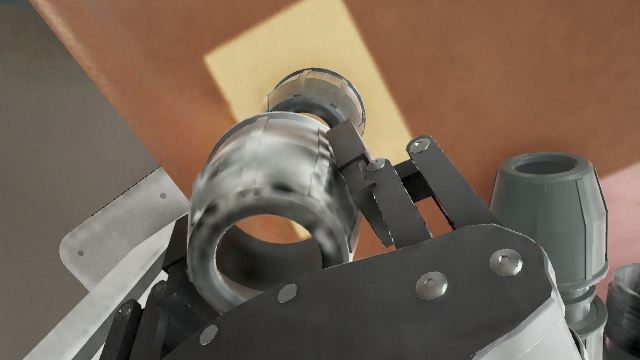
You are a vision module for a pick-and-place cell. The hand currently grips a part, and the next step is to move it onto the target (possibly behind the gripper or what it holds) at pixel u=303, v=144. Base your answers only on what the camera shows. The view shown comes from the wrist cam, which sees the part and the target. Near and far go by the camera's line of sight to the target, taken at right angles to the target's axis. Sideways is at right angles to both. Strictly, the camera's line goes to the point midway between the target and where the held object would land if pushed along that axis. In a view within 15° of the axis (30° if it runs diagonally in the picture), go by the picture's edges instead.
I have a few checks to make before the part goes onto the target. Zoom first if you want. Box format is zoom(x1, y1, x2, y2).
zoom(150, 50, 410, 310)
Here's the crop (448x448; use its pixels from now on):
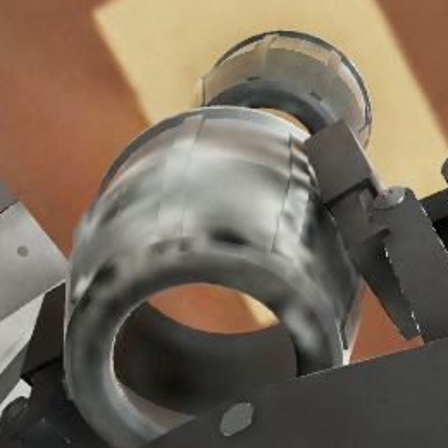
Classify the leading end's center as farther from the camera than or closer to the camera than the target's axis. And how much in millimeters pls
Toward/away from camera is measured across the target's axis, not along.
Farther, 5.6 mm
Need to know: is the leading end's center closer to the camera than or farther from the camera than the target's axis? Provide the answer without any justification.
Farther
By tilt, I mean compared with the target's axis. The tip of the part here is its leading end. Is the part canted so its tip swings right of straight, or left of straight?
Left
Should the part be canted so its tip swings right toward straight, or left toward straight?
Right
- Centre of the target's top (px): (264, 162)
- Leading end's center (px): (227, 234)
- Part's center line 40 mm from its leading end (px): (207, 348)
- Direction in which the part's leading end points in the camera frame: [-0.02, -0.36, 0.93]
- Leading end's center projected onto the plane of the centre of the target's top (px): (251, 183)
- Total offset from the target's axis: 5.7 mm
